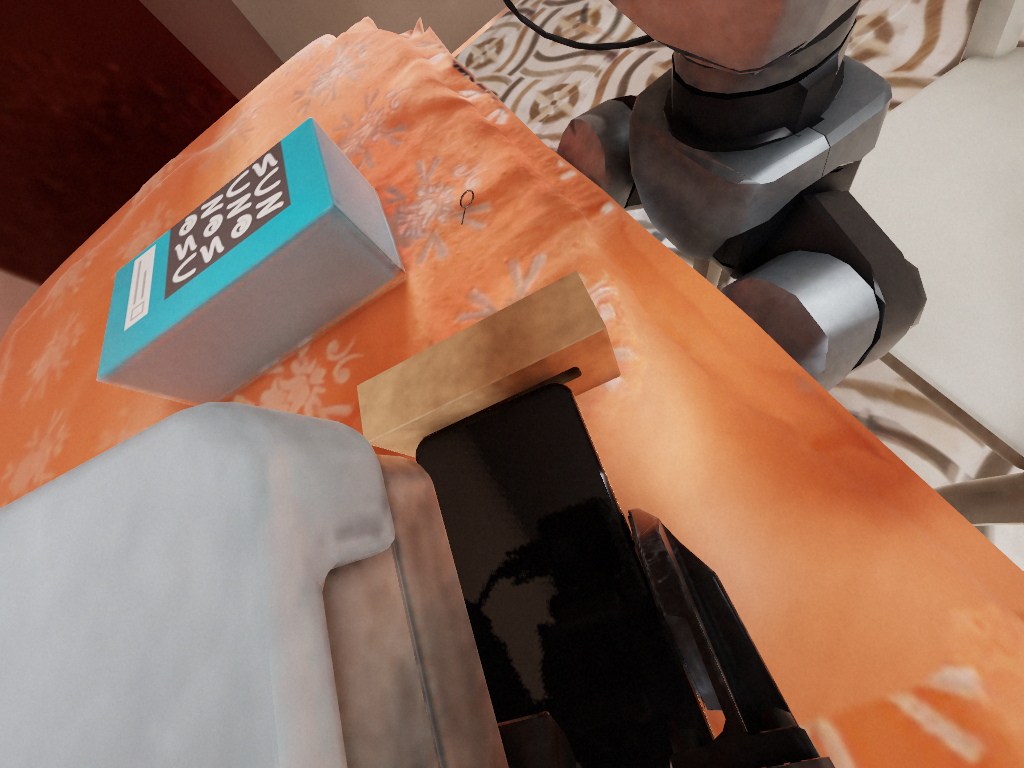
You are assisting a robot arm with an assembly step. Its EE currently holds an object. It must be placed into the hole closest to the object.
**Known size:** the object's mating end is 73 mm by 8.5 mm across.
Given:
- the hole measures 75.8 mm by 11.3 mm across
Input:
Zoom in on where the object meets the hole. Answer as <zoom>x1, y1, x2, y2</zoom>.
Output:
<zoom>250, 198, 820, 768</zoom>
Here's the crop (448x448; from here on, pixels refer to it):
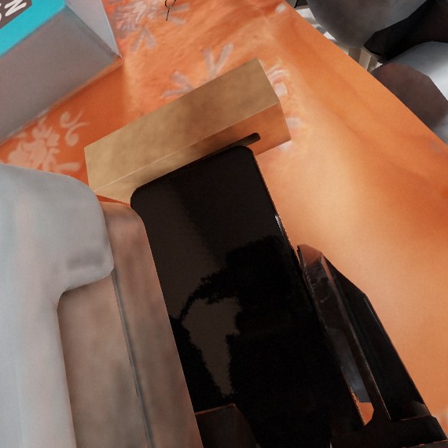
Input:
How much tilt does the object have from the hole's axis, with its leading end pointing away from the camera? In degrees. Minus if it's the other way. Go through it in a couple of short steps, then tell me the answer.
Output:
If it were straight, the object would be seen about 66° from end-on
It's seen about 69° from end-on
Its rear end leans 69 - 66 = 3° further from the camera, so its leading end points nearer to the camera
Answer: -3
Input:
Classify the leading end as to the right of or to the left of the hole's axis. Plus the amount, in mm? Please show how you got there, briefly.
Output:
Leading end at [187, 168], hole at [196, 164]
Gap along the axis ≈ 1.2 mm
Pushed straight in, it lands at [186, 166]
Its miss has a component of 9.9 px to the left
Scale that way ≈ 1.83 px/mm
Offset = 9.9 / 1.83 = 5.4 mm
Answer: 5.4 mm left
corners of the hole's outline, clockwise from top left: [133, 189], [257, 131], [261, 139], [144, 193]
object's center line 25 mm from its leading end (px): [200, 212]
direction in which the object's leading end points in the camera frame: [-0.30, -0.87, 0.40]
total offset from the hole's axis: 5.9 mm
